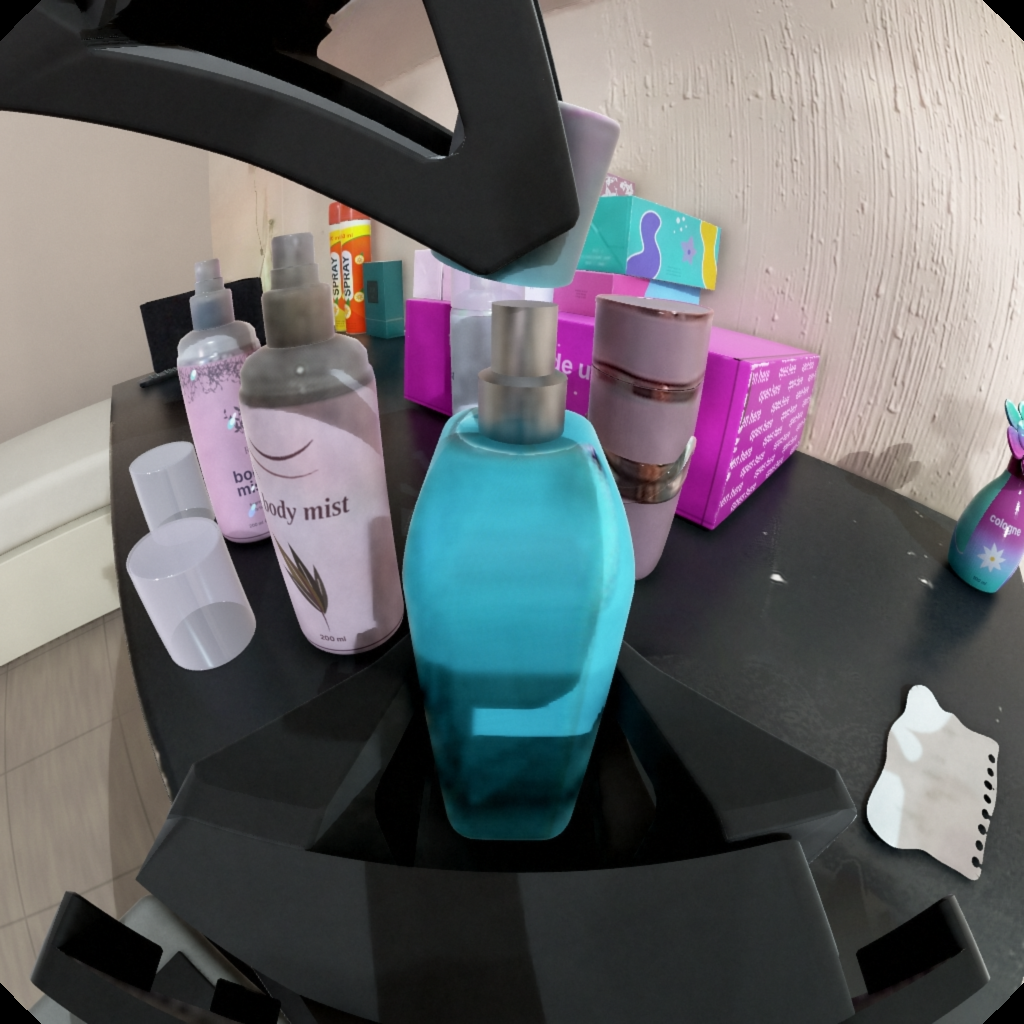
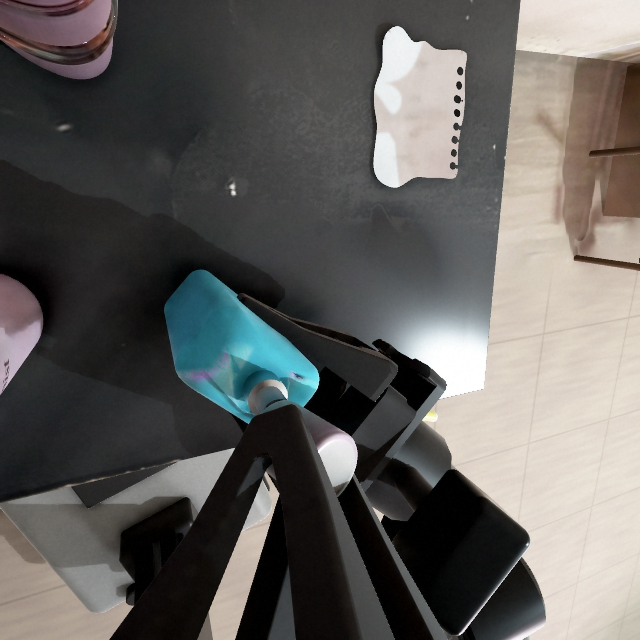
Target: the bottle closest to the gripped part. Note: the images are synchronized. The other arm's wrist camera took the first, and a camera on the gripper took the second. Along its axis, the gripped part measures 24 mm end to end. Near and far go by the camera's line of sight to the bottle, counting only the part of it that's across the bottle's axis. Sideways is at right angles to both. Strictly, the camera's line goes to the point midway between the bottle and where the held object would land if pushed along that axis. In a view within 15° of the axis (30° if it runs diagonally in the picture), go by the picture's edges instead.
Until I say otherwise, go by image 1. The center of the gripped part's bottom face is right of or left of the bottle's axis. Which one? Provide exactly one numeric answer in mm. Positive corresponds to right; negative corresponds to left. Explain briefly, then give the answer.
Leading end at [502, 260], bottle at [524, 303]
Gap along the axis ≈ 6.6 mm
Pushed straight on, it lands at [501, 303]
Its miss has a component of 22.9 px left
Scale that way ≈ 6.73 px/mm
Offset = 22.9 / 6.73 = 3.4 mm
Answer: -3.4
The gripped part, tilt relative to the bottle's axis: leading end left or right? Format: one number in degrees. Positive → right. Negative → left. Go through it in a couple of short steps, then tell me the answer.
Leading end at [502, 260]
10 mm back along its center line: [518, 196]
If it were straight, that would be at [503, 194]
The difference has a component of 15.4 px right
At about 7.17 px/mm, that's 15.4 / 7.17 = 2.1 mm
Its rear end leans asin(2.1 / 10) = 12° that way, so its leading end points left
Answer: -12
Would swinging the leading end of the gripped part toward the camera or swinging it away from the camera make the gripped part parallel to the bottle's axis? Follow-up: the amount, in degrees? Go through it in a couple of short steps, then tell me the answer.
If it were straight, the gripped part would be seen about 89° from end-on
It's seen about 74° from end-on
Its rear end leans 89 - 74 = 15° toward the camera, so its leading end points away from the camera
Answer: 15° toward
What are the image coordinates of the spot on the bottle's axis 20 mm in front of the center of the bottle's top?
[528, 173]
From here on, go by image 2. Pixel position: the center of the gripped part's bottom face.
[277, 433]
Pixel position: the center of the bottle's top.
[277, 413]
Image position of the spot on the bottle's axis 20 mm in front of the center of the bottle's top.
[297, 446]
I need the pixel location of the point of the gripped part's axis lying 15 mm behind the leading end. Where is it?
[308, 455]
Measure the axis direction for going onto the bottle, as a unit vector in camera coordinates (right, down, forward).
[-0.37, -0.26, 0.89]
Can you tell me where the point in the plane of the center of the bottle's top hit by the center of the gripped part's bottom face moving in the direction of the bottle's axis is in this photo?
[271, 422]
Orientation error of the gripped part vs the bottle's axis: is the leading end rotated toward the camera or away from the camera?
toward
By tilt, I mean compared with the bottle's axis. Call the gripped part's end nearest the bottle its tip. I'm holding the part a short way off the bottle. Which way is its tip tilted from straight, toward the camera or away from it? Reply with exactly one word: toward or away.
toward
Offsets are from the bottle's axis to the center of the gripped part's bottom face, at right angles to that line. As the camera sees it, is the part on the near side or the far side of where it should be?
the far side
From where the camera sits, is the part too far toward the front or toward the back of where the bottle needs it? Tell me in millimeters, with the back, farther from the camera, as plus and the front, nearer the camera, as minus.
+1.8 mm
